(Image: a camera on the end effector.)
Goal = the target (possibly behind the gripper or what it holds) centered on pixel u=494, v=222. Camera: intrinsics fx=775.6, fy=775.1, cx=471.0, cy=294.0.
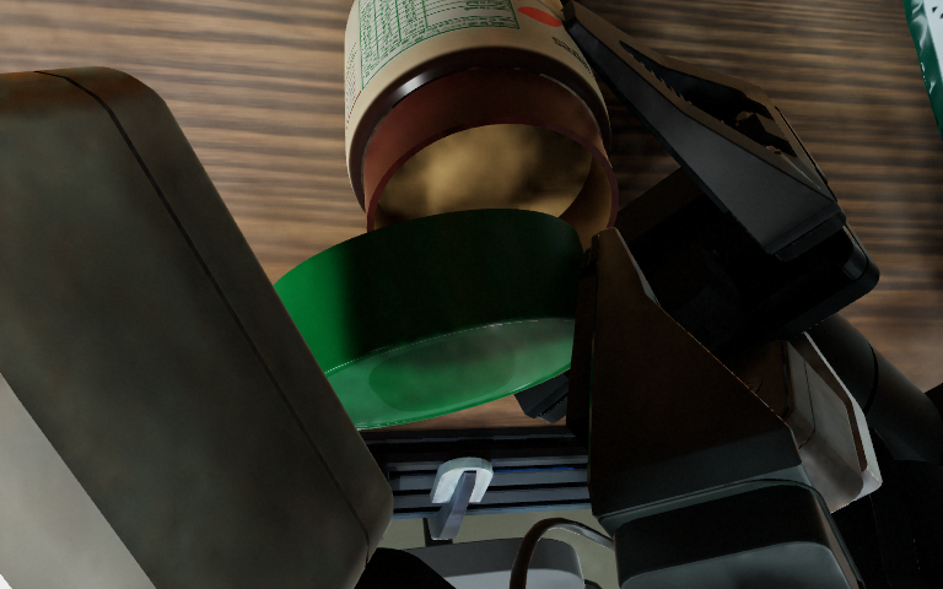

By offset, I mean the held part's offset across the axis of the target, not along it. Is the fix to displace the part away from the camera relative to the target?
Yes

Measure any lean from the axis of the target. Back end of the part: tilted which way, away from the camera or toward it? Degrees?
Away from the camera, 22°

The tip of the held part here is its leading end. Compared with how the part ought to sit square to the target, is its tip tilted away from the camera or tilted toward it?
Toward it

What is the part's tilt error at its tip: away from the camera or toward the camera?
The tip is off by 22° toward the camera.

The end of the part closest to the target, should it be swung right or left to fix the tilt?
It should be swung right.

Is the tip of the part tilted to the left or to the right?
The tip is tilted to the left.

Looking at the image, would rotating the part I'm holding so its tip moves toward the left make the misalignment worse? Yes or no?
Yes

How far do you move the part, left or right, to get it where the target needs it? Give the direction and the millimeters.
17.6 mm right

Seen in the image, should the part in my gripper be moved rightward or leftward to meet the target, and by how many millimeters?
Rightward, 17.6 mm

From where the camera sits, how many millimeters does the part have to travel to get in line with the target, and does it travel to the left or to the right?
17.6 mm, to the right
